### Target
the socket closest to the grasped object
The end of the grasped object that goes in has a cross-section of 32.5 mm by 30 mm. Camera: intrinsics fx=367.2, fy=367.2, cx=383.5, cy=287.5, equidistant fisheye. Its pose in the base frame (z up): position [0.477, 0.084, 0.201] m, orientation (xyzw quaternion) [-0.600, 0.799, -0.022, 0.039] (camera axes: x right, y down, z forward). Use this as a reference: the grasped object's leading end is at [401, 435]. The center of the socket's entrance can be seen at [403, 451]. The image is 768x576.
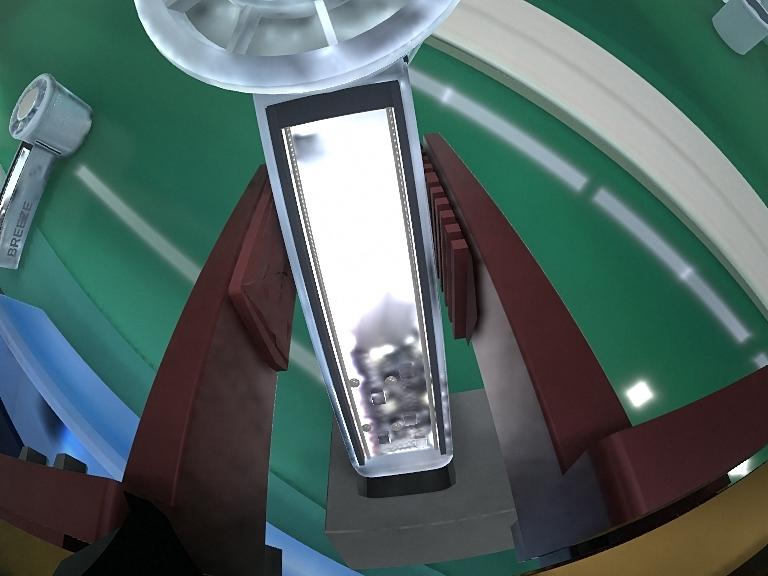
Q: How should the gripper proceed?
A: Tilt the grasped object's tail end 6° nearer to the camera, pivoting on its leading end. Shift the grasped object 3.3 mm nearer to the camera. Then guide it straight in.

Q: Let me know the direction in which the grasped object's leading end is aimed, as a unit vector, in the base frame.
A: [-0.88, 0.10, -0.47]

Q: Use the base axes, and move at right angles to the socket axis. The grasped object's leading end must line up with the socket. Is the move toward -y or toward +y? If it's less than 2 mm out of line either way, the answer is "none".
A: none

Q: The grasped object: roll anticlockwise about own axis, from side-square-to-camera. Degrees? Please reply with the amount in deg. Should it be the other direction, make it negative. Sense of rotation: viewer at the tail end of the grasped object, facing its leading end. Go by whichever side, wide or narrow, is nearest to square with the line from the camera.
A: -4

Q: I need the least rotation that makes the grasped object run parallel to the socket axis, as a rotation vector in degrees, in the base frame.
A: [0, -6, -2]

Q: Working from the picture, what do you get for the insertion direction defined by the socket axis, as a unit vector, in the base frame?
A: [-0.82, 0.13, -0.56]

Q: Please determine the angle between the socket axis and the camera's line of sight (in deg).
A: 35

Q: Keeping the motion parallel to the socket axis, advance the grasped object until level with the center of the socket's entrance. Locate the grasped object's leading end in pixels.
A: [402, 444]
